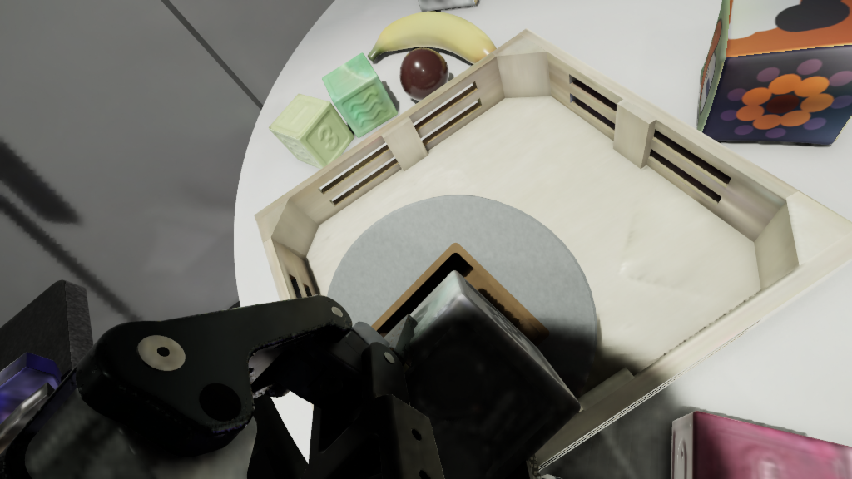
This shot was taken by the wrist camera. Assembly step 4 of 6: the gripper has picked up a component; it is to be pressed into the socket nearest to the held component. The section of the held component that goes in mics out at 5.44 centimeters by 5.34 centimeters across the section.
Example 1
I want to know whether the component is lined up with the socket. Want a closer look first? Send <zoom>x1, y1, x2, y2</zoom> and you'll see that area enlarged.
<zoom>280, 159, 600, 479</zoom>
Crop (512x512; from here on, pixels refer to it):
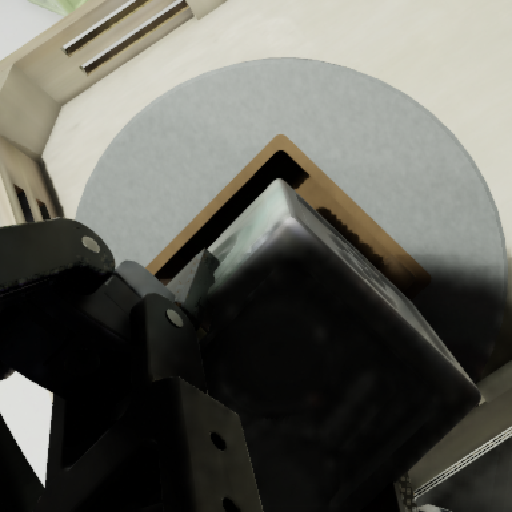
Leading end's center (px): (279, 307)
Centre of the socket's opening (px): (281, 278)
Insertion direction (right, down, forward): [0.09, -0.13, 0.99]
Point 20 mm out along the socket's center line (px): (280, 305)
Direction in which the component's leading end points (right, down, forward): [0.03, -0.06, 1.00]
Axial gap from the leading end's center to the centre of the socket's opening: 10.2 mm
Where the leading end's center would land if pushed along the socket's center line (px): (280, 293)
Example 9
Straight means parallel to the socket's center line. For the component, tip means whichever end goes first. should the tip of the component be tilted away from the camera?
no
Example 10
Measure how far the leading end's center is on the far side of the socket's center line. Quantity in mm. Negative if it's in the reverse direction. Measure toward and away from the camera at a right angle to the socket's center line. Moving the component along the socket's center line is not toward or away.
+4.8
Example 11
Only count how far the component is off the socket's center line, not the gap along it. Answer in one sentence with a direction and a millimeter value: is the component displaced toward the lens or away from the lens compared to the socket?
It is displaced 4.8 mm away from the lens.
